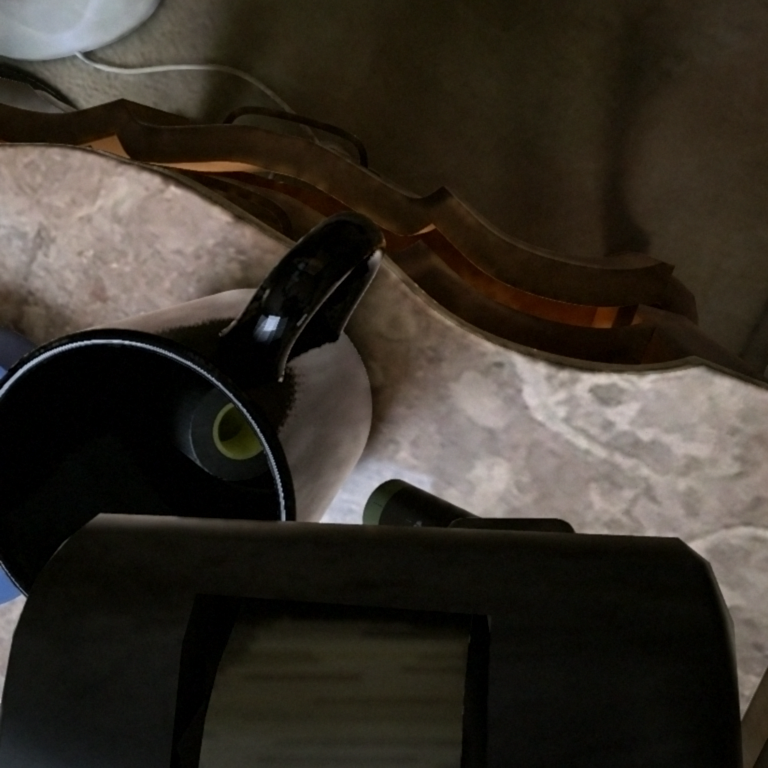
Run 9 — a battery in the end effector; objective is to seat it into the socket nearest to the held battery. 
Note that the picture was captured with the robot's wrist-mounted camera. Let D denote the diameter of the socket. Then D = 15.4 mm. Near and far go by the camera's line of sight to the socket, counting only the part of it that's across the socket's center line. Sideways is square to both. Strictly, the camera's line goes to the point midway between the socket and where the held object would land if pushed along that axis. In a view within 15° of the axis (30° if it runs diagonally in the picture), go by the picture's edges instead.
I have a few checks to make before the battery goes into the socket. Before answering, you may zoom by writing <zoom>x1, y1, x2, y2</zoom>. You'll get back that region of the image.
<zoom>180, 330, 460, 610</zoom>
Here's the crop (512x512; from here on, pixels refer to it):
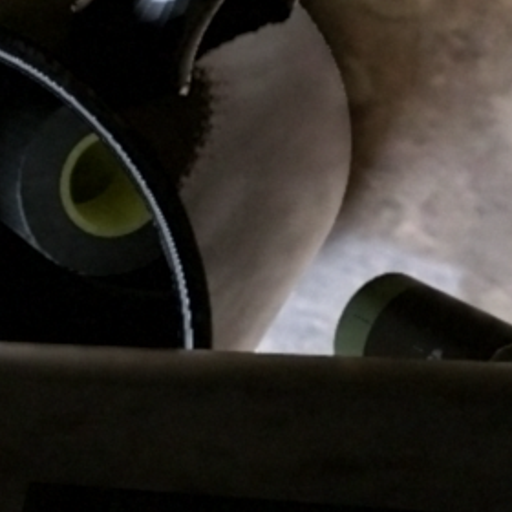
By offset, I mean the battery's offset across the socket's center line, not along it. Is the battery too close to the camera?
No.
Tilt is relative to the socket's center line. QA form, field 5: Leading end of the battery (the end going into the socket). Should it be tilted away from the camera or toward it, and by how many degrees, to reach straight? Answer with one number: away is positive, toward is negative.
11°
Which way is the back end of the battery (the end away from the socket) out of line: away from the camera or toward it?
Away from the camera
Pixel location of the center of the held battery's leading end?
[371, 325]
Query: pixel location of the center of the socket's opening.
[115, 181]
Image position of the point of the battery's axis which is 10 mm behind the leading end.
[430, 356]
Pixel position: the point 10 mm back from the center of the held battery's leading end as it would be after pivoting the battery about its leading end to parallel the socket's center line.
[419, 351]
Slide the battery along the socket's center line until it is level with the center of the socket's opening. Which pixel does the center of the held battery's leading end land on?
[133, 191]
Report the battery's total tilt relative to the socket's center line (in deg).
11°
